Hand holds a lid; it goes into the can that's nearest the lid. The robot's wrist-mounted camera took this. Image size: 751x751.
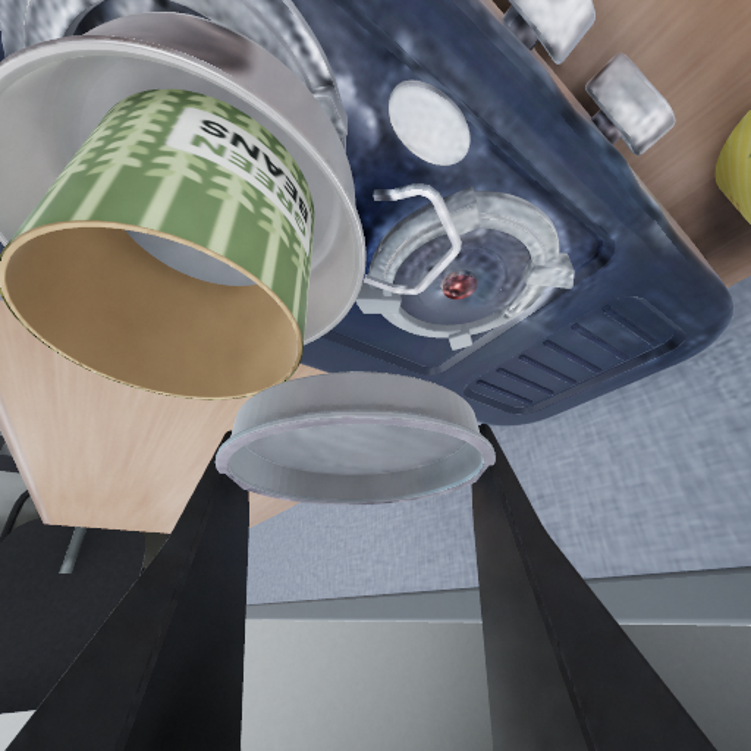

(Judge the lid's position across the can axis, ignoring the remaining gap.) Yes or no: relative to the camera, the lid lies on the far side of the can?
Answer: Yes

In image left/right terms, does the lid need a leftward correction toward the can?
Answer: Yes
